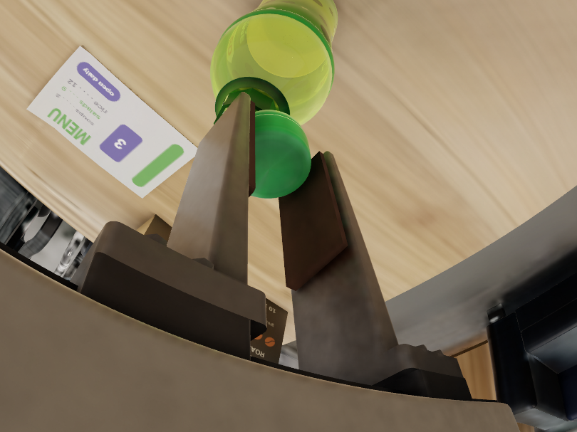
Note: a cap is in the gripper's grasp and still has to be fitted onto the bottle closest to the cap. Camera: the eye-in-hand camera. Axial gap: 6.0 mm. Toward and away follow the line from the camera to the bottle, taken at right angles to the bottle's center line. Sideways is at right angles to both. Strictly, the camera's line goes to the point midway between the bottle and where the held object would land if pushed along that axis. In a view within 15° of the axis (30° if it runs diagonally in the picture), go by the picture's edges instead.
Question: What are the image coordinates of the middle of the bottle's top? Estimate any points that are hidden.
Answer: (243,128)

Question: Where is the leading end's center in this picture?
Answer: (267,144)

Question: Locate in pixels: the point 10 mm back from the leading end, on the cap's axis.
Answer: (268,159)

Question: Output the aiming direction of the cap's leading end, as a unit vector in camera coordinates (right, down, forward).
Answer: [-0.06, -0.53, 0.85]

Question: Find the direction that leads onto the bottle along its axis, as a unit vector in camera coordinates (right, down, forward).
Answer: [0.16, -0.53, 0.83]

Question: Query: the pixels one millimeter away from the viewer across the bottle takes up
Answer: 2.1

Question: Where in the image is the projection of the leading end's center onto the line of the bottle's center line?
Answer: (240,136)

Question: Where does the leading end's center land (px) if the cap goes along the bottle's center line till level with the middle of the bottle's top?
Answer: (270,136)

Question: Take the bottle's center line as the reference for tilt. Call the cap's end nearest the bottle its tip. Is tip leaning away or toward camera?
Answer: away

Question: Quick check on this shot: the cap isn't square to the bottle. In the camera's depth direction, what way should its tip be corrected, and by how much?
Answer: Toward the camera, 5°

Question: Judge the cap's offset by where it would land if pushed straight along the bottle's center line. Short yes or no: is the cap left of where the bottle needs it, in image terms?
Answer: No

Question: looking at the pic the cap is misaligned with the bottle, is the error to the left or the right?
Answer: to the right

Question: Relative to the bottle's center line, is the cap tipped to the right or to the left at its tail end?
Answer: Right

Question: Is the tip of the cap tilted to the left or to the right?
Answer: The tip is tilted to the left.

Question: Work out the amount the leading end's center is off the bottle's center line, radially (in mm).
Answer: 10.7
